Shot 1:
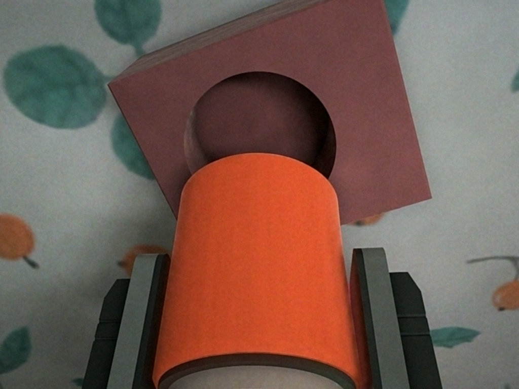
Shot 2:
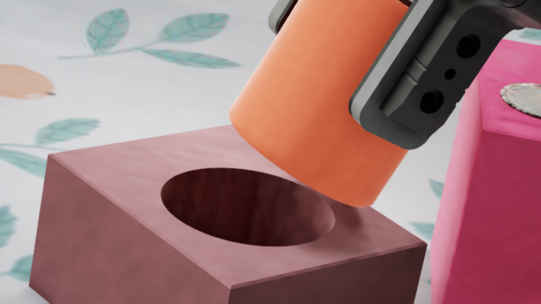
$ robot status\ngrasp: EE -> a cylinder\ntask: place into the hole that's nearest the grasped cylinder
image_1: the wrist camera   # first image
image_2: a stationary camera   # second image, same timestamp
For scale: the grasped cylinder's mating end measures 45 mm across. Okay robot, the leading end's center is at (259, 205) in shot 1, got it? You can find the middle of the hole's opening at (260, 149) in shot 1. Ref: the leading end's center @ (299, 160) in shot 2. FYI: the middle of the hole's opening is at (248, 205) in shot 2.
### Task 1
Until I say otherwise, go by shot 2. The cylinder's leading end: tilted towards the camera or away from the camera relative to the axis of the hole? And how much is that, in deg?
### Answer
Towards, 11 deg
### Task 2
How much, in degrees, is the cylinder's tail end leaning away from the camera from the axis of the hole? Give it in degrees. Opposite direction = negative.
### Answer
11
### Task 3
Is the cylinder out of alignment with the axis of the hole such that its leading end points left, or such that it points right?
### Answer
Left
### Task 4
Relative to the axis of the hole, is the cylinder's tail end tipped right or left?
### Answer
Right
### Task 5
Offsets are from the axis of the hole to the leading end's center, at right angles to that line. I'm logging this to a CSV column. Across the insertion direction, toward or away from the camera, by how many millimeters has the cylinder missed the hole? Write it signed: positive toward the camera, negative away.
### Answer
-5.0
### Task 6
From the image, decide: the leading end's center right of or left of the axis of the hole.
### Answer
Right
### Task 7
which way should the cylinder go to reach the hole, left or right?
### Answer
left
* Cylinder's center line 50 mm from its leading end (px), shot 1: (255, 387)
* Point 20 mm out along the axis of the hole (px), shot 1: (258, 178)
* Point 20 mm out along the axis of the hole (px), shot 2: (261, 135)
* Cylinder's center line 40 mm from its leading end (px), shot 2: (384, 31)
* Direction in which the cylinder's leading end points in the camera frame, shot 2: [-0.54, 0.82, 0.21]
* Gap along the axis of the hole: 13.1 mm
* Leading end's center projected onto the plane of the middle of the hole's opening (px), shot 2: (289, 205)
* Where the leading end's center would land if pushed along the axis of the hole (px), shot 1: (261, 185)
